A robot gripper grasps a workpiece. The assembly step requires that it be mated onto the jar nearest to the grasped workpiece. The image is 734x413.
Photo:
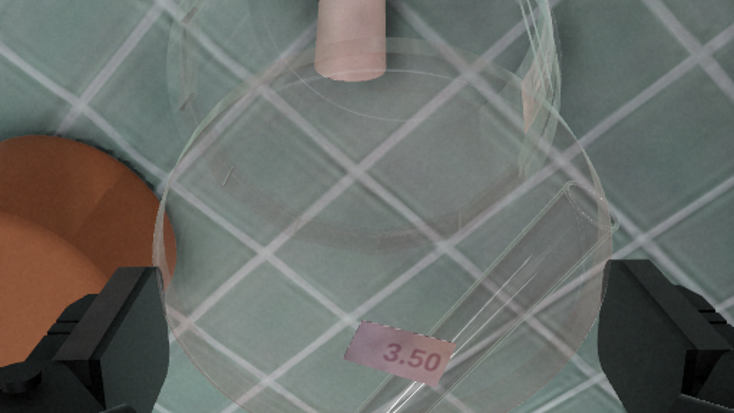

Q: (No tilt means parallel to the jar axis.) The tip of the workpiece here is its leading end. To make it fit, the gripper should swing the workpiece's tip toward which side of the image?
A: Right
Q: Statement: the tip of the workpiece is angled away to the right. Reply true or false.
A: false
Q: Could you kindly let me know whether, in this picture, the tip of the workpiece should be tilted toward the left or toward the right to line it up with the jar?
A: The tip should be tilted toward the right.
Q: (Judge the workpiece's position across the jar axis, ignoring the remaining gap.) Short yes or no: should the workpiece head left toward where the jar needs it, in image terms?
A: Yes
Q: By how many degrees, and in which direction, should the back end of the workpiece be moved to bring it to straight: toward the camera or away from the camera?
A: 7°, away from the camera
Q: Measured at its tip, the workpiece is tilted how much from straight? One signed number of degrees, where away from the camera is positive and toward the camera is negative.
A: +7°
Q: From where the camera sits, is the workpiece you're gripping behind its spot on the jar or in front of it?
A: Behind
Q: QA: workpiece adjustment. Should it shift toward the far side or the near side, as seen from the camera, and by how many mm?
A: Near side, 19 mm
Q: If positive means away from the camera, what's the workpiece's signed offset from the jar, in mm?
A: +19 mm
